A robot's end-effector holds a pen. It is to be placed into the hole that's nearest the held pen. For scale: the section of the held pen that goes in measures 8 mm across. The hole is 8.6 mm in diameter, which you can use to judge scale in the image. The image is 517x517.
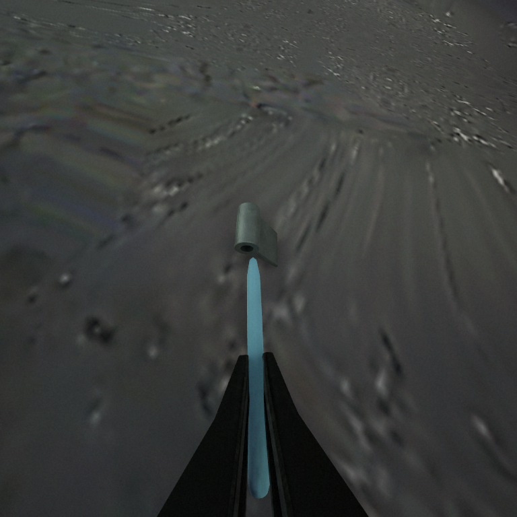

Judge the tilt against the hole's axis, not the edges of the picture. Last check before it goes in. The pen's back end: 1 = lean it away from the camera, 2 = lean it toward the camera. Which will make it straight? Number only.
2
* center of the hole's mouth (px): [246, 248]
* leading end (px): [252, 257]
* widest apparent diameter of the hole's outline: 13 px
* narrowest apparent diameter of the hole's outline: 6 px
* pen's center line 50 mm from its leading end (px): [255, 341]
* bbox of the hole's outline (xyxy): [240, 245, 253, 251]
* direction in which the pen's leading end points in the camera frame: [-0.04, -0.93, 0.37]
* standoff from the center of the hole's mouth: 5.3 mm
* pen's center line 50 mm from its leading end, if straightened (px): [249, 342]
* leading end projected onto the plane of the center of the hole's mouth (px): [253, 249]
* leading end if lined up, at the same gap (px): [246, 255]
